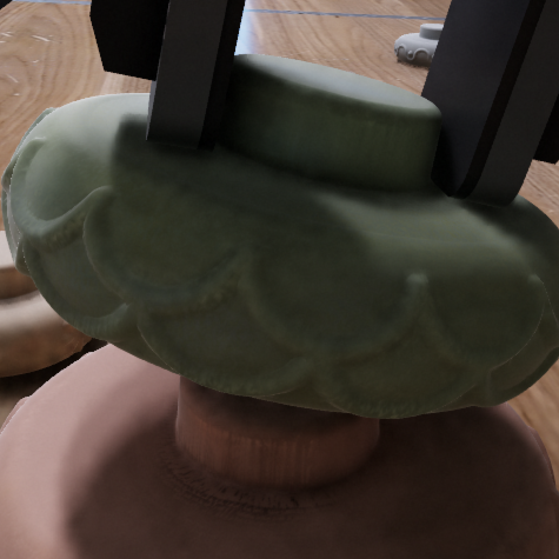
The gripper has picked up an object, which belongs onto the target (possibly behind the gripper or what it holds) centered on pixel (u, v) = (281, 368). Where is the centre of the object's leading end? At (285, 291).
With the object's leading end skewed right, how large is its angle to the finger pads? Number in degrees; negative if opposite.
0
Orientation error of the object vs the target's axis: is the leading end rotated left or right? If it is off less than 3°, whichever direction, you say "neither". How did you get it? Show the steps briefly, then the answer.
Leading end at (285, 291)
20 mm back along its center line: (323, 134)
If it were straight, that would be at (292, 133)
The difference has a component of 31.7 px right
At about 8.72 px/mm, that's 31.7 / 8.72 = 3.6 mm
Its top leans asin(3.6 / 20) = 10° that way, so its leading end points left
=> left
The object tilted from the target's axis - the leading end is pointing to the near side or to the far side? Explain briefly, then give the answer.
If it were straight, the object would be seen about 64° from end-on
It's seen about 69° from end-on
Its top leans 69 - 64 = 5° to the far side, so its leading end points to the near side
=> near side
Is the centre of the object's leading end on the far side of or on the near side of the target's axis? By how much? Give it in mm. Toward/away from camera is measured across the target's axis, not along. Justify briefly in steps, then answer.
Leading end at (285, 291), target at (281, 368)
Gap along the axis ≈ 11.0 mm
Pushed straight on, it lands at (282, 368)
Its miss has a component of 0.1 px to the near side
Scale that way ≈ 4.07 px/mm
Offset = 0.1 / 4.07 = 0.0 mm
=> 0.0 mm
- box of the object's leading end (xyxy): [15, 203, 531, 429]
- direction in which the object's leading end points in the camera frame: [-0.24, 0.92, 0.30]
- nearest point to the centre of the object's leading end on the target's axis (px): (284, 291)
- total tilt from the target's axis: 11°
